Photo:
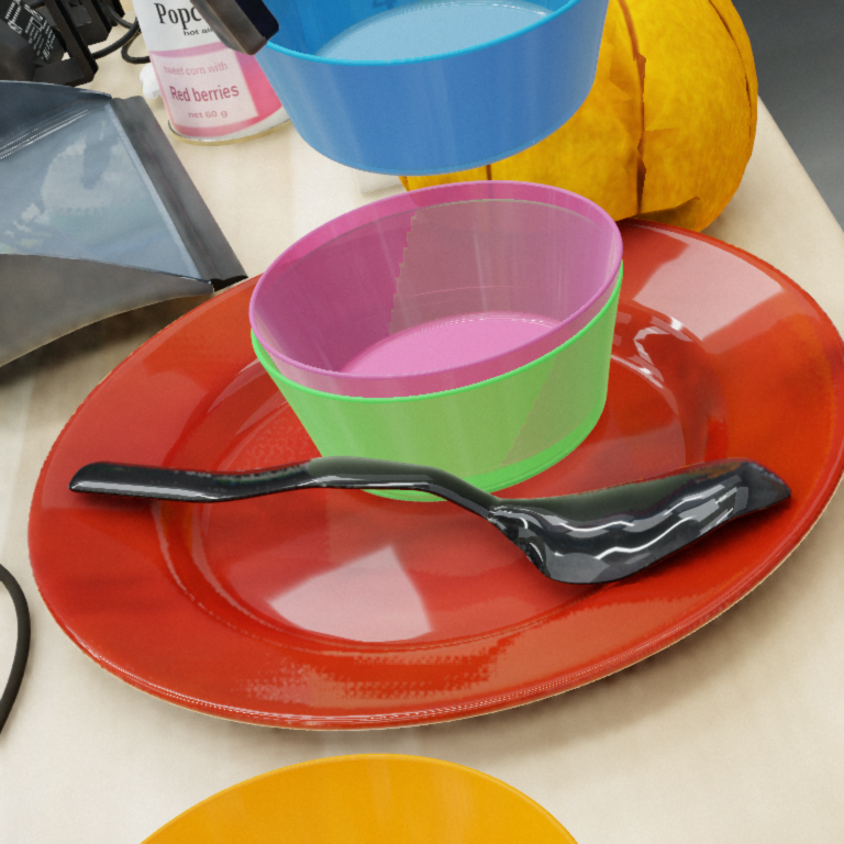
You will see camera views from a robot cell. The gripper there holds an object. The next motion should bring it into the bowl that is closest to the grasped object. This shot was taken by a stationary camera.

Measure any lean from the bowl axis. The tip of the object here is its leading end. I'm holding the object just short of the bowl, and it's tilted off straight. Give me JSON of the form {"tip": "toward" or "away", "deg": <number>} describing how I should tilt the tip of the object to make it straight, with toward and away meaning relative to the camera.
{"tip": "toward", "deg": 10}

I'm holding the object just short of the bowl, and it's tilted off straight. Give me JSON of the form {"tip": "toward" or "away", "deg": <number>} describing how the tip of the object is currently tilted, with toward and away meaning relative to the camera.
{"tip": "away", "deg": 10}

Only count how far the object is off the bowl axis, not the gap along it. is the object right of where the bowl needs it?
yes

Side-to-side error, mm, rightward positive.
15.1 mm

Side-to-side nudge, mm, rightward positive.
-15.1 mm

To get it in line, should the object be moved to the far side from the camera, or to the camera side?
To the camera side, 29.1 mm.

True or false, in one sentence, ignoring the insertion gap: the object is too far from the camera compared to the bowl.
True, it is too far from the camera.

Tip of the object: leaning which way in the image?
Left
